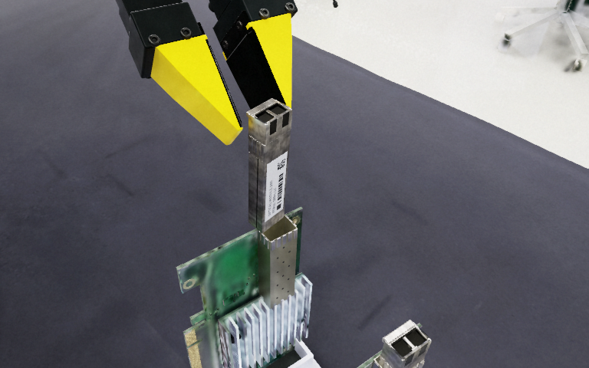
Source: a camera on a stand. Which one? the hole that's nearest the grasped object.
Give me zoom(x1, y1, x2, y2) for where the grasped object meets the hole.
zoom(190, 130, 340, 280)
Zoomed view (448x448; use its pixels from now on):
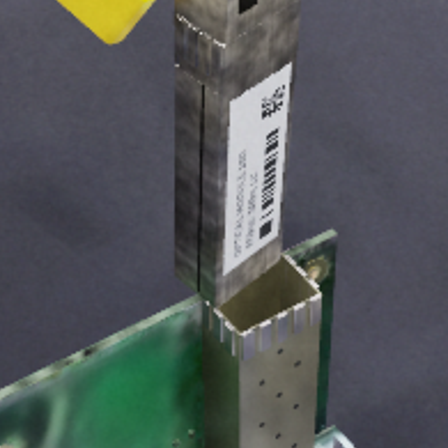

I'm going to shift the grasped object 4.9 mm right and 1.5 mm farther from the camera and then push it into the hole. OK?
No. Tilt the grasped object's upper end 2.1 deg left and 2.6 deg farther from the camera, pivoting on its lower end. Turn it 12.2 deg clockwise, as seen from its upper end. Then make that move, and slide it straight in.
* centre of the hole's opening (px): [261, 292]
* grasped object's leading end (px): [227, 270]
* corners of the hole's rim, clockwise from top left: [202, 292], [281, 254], [319, 293], [240, 333]
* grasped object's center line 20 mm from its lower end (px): [231, 170]
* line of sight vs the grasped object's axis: 41.6 deg
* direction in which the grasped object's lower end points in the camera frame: [-0.07, 0.72, 0.69]
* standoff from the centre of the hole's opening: 6.3 mm
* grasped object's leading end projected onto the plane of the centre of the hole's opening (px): [227, 300]
